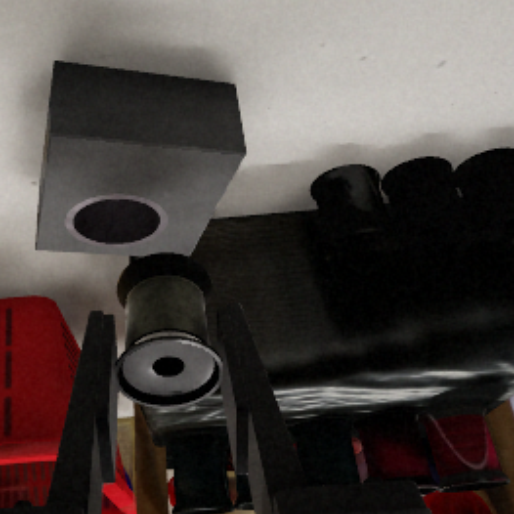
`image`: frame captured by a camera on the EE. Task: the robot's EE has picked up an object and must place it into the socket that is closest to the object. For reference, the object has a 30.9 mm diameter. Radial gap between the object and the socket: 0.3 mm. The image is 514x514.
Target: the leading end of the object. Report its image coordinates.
(164, 288)
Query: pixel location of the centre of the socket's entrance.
(116, 222)
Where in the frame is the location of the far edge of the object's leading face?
(164, 320)
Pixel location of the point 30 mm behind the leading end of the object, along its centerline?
(168, 363)
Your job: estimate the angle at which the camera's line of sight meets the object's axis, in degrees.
46°
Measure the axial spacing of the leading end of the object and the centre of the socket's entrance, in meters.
0.0315 m
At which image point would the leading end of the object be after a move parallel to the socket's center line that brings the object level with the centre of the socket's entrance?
(159, 206)
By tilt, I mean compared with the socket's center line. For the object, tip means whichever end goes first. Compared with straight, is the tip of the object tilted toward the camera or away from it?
The tip is tilted 19° away from the camera.
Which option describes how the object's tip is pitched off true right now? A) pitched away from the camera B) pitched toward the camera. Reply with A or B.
A
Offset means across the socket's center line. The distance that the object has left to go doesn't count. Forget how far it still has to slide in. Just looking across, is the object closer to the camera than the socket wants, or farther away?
closer
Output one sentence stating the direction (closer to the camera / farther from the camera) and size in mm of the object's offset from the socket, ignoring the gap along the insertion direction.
The object is 10.0 mm closer to the camera.
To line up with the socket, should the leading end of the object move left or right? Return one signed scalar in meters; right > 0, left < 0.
-0.0154
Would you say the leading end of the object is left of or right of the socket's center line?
Right
